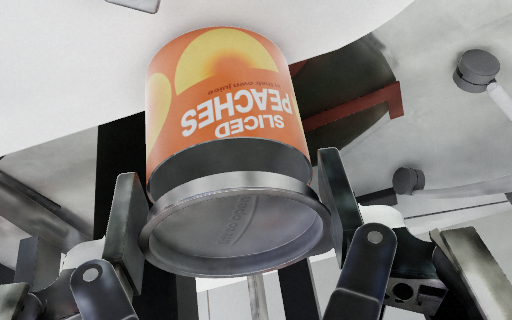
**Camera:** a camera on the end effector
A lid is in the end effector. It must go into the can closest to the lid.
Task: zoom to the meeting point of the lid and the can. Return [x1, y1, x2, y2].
[80, 10, 390, 320]
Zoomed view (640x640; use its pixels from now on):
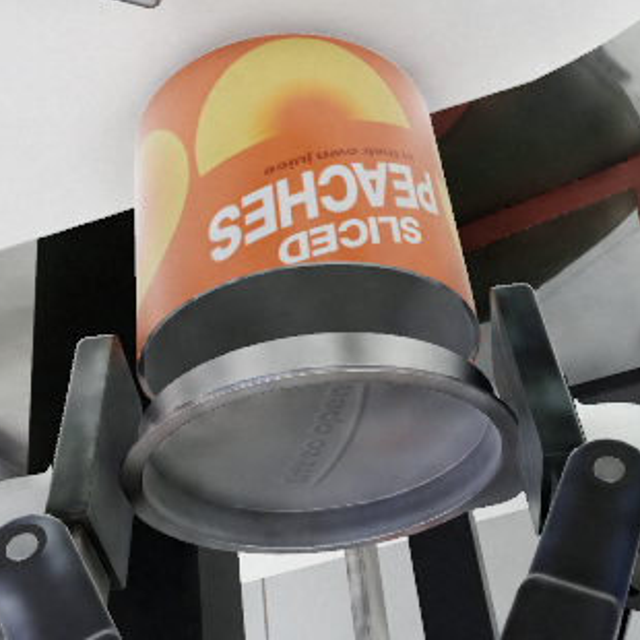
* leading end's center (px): (320, 433)
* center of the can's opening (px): (311, 361)
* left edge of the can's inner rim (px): (145, 382)
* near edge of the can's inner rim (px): (299, 263)
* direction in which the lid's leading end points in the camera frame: [-0.12, -0.81, 0.57]
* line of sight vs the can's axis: 58.8°
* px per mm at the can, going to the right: 5.4
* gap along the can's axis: 19.6 mm
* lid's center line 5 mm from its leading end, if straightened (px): (323, 459)
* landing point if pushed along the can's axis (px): (308, 336)
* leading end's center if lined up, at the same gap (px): (323, 456)
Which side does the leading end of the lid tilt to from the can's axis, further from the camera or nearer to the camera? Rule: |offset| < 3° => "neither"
neither
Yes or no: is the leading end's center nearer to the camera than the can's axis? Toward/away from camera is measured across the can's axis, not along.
yes
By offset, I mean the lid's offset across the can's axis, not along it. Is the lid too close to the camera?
Yes.
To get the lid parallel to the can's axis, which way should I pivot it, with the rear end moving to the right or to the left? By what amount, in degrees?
0.8° right
